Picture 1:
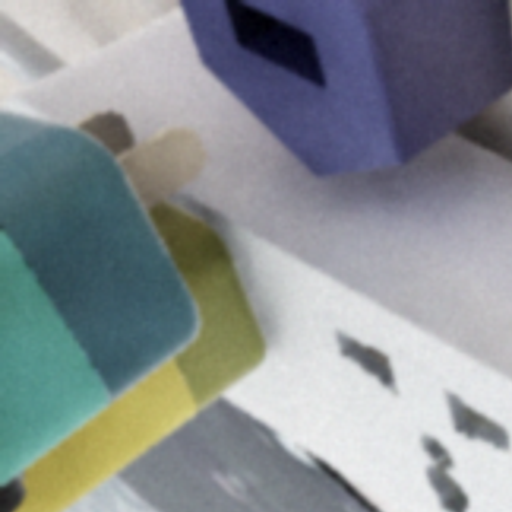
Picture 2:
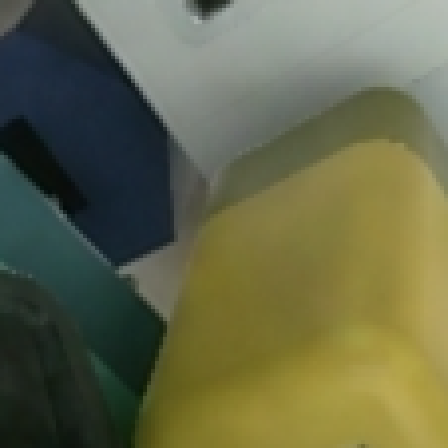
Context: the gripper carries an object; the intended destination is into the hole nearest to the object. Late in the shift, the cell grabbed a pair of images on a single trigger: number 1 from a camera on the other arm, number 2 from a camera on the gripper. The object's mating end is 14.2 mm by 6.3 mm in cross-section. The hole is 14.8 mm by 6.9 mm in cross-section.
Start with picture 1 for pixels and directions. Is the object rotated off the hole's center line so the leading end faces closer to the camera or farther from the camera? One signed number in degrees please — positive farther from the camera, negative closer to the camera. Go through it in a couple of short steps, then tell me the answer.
If it were straight, the object would be seen about 68° from end-on
It's seen about 63° from end-on
Its tail end leans 68 - 63 = 5° closer to the camera, so its leading end points farther from the camera
Final answer: +5
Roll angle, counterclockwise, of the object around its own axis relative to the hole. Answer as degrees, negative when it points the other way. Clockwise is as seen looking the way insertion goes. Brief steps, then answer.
Across its leading end, its midline runs from (151, 112) to (172, 154)
Matched to the hole, that would run from (154, 114) to (169, 153)
So it's rolled about 12° counterclockwise
Final answer: +12
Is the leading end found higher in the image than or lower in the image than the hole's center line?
Lower
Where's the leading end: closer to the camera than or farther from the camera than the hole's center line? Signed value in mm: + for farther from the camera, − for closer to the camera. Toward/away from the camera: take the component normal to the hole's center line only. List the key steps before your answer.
Picture 1: leading end at (162, 133), hole at (274, 40)
Picture 2: leading end at (85, 245), hole at (36, 172)
Let g be the gap along the axis, d the offset away from picture 1's camera, and s the offset downward in picture 1
s ≈ 2.6 mm
In picture 1 it looks 16.7 mm out along the axis: 0.88 g + 0.47 d = 16.7
In picture 2 it looks 9.1 mm across the axis (right is positive): 0.99 d - 0.15 s = 9.1
Solving: g = 13.9 mm, d = 9.6 mm
Final answer: +9.6
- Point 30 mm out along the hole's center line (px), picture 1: (46, 169)
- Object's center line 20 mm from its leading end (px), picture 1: (14, 223)
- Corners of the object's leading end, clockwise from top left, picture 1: (111, 104), (193, 121), (213, 163), (132, 145)
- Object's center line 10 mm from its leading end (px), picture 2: (55, 289)
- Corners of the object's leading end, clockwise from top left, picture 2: (28, 213), (57, 189), (142, 276), (112, 299)
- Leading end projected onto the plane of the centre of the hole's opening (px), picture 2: (112, 185)
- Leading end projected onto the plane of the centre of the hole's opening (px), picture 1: (255, 79)
